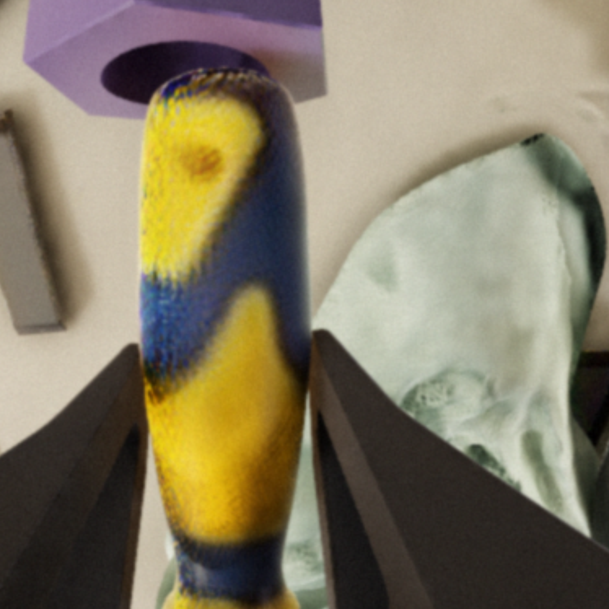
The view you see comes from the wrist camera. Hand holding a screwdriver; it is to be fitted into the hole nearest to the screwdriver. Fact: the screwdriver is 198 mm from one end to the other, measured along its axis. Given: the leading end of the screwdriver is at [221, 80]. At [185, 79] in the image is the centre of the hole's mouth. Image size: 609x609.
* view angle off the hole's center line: 68 degrees
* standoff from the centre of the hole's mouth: 1 mm
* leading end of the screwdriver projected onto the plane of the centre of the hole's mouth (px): [221, 74]
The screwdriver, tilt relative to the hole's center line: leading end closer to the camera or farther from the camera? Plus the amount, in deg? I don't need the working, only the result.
closer, 4 degrees
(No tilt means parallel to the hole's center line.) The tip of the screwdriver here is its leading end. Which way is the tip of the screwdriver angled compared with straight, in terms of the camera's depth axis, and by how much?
Toward the camera, 4°
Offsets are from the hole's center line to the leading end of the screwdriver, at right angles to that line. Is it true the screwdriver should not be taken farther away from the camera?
No
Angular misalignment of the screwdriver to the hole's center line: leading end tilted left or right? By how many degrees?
0 degrees
